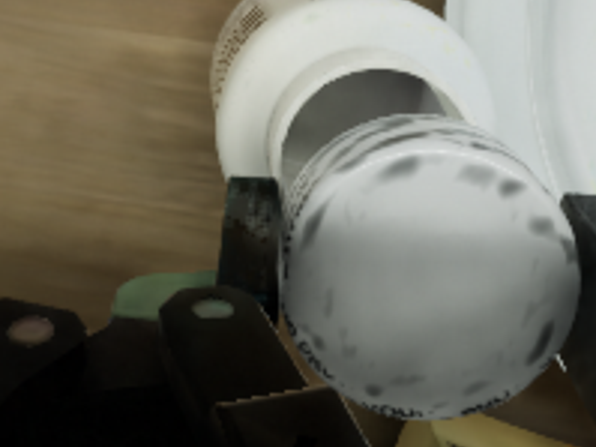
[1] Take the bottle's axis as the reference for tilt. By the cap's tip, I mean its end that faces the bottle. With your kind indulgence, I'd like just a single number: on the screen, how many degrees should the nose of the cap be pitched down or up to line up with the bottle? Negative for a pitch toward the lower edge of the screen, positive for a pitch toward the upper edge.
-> -2°
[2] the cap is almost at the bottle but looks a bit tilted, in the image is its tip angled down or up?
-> its tip is angled up.
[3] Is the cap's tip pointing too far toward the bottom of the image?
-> No
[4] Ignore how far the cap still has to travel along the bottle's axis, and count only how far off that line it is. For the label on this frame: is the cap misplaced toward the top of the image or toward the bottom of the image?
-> Bottom
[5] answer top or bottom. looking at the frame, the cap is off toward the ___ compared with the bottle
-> bottom
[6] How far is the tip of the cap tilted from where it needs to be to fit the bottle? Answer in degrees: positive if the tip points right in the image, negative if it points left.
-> +3°
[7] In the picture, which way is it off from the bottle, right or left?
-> right
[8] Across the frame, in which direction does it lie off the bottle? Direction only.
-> right
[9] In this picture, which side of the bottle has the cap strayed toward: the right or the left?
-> It has strayed toward the right.
